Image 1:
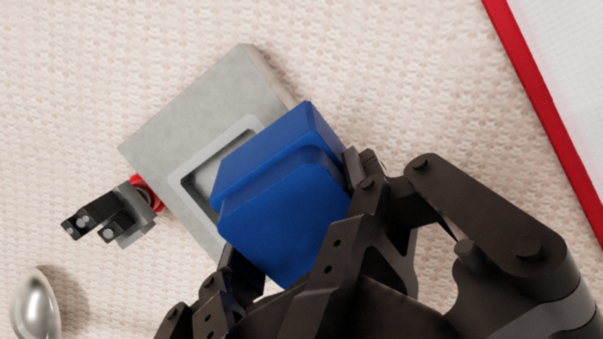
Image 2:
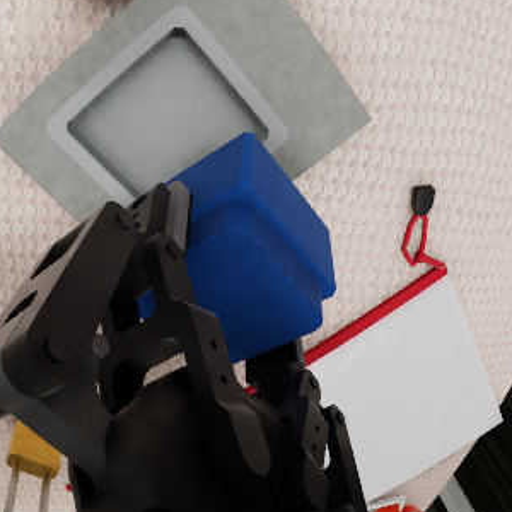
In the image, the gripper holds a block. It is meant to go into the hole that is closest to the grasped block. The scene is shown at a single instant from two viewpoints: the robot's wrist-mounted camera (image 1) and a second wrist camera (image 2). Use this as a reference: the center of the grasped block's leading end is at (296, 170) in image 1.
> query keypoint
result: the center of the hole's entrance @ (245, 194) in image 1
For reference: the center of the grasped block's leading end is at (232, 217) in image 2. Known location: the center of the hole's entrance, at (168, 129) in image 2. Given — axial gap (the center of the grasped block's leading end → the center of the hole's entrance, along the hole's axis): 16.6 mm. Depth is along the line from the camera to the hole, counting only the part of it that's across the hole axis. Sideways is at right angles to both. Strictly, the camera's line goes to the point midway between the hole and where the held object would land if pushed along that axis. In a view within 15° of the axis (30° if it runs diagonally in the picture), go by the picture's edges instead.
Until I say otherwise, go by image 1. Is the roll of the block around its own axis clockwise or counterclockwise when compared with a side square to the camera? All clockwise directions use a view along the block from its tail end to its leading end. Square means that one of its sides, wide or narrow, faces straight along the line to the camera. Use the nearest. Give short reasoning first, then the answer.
Across its leading end, its midline runs from (255, 198) to (341, 141)
Square to the camera, that would run from (243, 174) to (350, 167)
So it's rolled about 33° counterclockwise
Answer: counterclockwise
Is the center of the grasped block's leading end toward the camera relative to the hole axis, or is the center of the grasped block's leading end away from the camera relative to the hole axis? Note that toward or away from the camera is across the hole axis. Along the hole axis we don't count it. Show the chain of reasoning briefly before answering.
Image 1: leading end at (296, 170), hole at (245, 194)
Image 2: leading end at (232, 217), hole at (168, 129)
Let g be the gap along the axis, d the offset away from image 1's camera, and s the offset to the right in image 1
s ≈ 18.4 mm
In image 1 it looks -27.0 mm out along the axis: 0.46 g + 0.88 d - 0.08 s = -27.0
In image 2 it looks 39.4 mm out along the axis: 0.28 g - 0.53 d + 0.8 s = 39.4
Solving: g = 16.7 mm, d = -37.7 mm
Answer: toward
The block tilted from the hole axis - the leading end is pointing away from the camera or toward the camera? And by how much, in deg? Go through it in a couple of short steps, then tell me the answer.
Leading end at (296, 170)
50 mm back along its center line: (301, 231)
If it were straight, that would be at (279, 208)
The difference has a component of 10.8 px away from the camera
At about 2.13 px/mm, that's 10.8 / 2.13 = 5.1 mm
Its tail end leans asin(5.1 / 50) = 6° that way, so its leading end points toward the camera
Answer: 6° toward
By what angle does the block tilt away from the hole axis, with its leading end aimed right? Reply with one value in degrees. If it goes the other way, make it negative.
-15
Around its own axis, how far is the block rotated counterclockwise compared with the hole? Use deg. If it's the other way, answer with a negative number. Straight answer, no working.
-1
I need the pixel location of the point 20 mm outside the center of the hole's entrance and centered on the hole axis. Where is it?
(235, 208)
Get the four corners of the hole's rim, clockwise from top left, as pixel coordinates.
(177, 181), (250, 126), (314, 208), (240, 255)
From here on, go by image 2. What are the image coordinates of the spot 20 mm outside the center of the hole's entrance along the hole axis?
(170, 144)
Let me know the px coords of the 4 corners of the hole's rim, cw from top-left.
(62, 127), (179, 23), (272, 134), (160, 224)
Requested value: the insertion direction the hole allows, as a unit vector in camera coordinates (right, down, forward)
[-0.14, -0.47, 0.87]
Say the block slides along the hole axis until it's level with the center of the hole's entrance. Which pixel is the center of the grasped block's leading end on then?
(226, 201)
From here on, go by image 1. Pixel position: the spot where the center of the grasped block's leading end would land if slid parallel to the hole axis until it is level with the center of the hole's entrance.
(300, 162)
